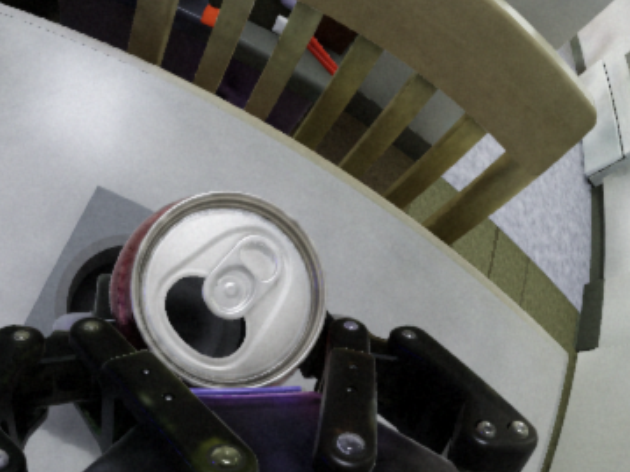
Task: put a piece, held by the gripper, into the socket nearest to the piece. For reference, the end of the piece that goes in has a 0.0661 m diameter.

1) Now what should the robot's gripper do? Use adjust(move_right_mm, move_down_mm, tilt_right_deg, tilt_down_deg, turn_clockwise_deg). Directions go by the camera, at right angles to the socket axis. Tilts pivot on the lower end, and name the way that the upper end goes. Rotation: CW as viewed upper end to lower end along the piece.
adjust(-25.0, -10.9, 4, -2, 0)
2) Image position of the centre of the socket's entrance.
(130, 305)
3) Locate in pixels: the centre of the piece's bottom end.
(178, 325)
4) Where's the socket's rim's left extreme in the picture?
(66, 305)
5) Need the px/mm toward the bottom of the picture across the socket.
1.9
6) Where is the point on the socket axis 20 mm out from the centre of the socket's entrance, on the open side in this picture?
(133, 299)
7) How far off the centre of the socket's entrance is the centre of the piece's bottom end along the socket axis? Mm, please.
Unclear when looking along the axis: about 0 to 22 mm. A side view would help.
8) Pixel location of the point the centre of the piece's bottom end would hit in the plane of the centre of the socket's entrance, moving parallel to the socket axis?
(177, 325)
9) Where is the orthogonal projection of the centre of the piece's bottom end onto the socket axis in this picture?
(130, 304)
